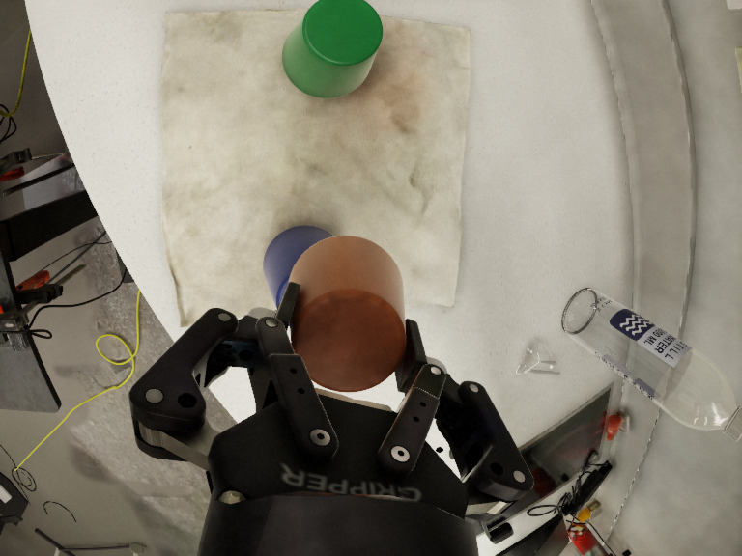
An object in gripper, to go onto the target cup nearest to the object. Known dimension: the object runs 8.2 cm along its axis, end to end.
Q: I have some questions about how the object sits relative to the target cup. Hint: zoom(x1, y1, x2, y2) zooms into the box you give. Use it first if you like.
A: zoom(200, 130, 450, 380)
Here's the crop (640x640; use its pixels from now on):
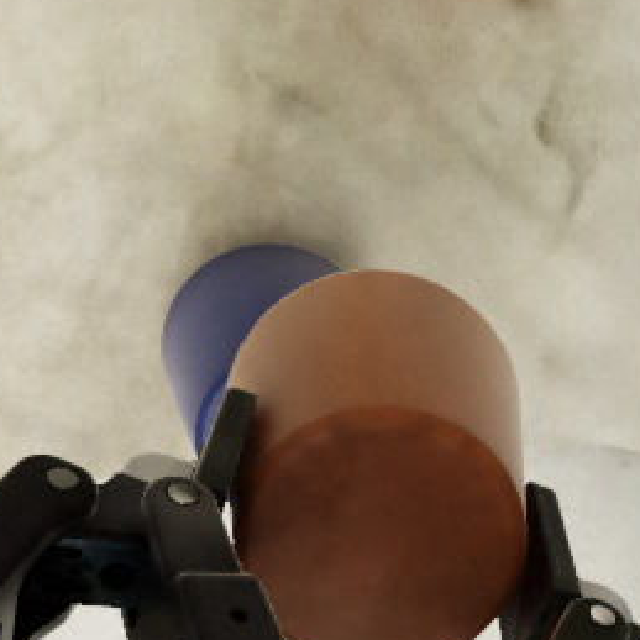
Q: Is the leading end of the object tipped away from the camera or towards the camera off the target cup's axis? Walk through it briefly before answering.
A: Leading end at (372, 415)
50 mm back along its center line: (376, 485)
If it were straight, that would be at (415, 506)
The difference has a component of 29.5 px towards the camera
At about 4.03 px/mm, that's 29.5 / 4.03 = 7.3 mm
Its rear end leans asin(7.3 / 50) = 8° that way, so its leading end points away from the camera
So: Away
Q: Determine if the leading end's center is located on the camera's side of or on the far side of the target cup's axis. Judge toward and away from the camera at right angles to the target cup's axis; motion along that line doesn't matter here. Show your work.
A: Leading end at (372, 415), target cup at (290, 440)
Gap along the axis ≈ 15.9 mm
Pushed straight on, it lands at (362, 393)
Its miss has a component of 21.1 px towards the camera
Scale that way ≈ 3.25 px/mm
Offset = 21.1 / 3.25 = 6.5 mm
So: Camera's side
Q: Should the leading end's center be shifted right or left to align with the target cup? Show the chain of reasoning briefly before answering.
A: Leading end at (372, 415), target cup at (290, 440)
Gap along the axis ≈ 15.9 mm
Pushed straight on, it lands at (362, 393)
Its miss has a component of 83.7 px right
Scale that way ≈ 3.56 px/mm
Offset = 83.7 / 3.56 = 23.5 mm
So: Left
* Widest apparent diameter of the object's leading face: 293 px
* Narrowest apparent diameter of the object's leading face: 278 px
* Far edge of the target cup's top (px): (318, 516)
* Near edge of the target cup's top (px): (259, 357)
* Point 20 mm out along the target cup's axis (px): (297, 471)
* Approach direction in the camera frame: [-0.25, -0.35, 0.90]
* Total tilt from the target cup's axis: 11°
